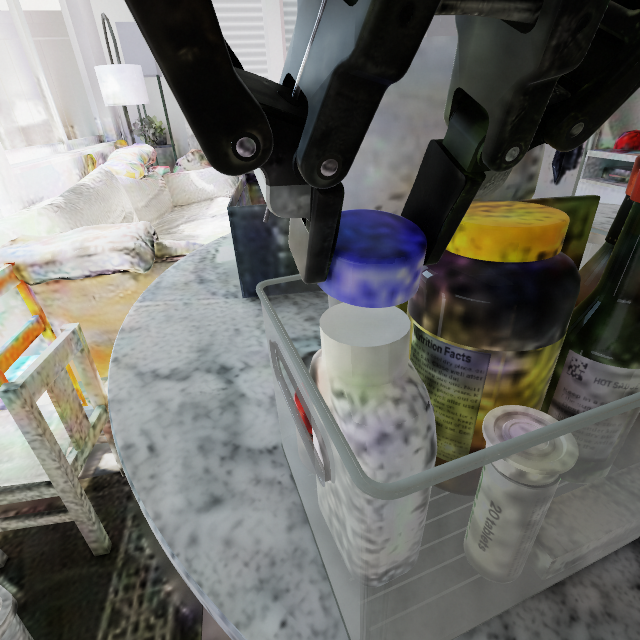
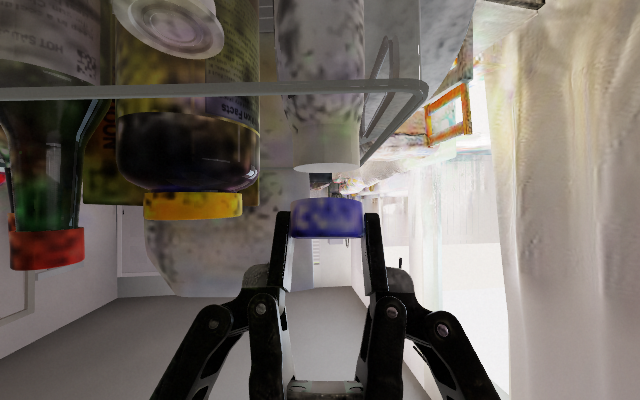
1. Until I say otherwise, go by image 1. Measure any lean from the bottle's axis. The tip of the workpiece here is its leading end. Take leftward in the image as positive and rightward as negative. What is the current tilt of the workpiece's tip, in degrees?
5°
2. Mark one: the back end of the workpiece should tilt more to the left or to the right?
left
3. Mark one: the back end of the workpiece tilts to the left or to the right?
right
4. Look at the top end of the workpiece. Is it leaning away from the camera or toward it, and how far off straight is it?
Toward the camera, 9 degrees
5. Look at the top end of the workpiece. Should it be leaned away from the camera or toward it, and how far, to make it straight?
Away from the camera, 9 degrees
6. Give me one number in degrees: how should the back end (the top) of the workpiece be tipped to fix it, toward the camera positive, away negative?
-9°
